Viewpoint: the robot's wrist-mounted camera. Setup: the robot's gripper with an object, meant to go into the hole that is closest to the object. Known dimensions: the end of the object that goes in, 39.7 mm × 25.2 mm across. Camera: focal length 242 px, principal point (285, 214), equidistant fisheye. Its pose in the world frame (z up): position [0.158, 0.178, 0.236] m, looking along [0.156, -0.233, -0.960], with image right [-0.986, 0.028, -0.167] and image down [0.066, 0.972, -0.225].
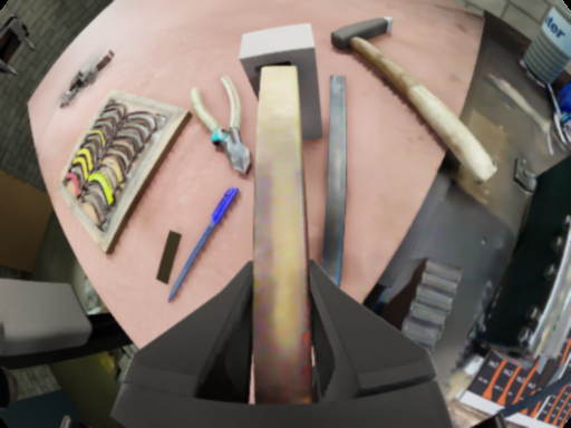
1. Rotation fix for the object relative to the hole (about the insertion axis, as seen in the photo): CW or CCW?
CCW

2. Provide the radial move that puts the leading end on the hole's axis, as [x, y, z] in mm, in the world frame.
[2.4, 0.0, -3.6]

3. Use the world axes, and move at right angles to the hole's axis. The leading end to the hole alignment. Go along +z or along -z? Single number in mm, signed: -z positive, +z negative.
3.6

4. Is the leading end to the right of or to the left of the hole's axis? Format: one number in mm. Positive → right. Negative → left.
1.8

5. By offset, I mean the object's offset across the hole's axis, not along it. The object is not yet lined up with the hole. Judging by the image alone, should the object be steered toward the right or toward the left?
Toward the left

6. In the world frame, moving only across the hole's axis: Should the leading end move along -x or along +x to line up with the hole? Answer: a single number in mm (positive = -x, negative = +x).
-2.4

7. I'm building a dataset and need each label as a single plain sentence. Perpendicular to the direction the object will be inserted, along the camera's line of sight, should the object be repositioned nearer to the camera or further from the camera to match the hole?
It should be repositioned further from the camera.

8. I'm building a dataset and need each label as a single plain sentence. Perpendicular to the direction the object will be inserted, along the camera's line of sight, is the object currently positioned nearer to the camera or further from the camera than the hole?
It is positioned nearer to the camera.

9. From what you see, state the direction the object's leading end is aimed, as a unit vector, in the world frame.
[0.01, -0.99, -0.11]

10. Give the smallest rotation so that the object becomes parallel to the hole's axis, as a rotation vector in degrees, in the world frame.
[-6, 0, -1]

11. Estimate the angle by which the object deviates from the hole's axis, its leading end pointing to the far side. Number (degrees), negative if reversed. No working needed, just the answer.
6
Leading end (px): (279, 85)
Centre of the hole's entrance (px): (277, 82)
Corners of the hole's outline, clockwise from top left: (253, 66), (290, 60), (297, 96), (266, 100)
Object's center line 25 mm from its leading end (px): (279, 107)
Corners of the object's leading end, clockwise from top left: (261, 65), (296, 65), (295, 103), (265, 103)
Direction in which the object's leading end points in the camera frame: [-0.02, -0.94, 0.34]
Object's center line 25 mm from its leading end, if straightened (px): (280, 110)
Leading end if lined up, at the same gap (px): (277, 89)
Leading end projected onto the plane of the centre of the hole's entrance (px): (279, 78)
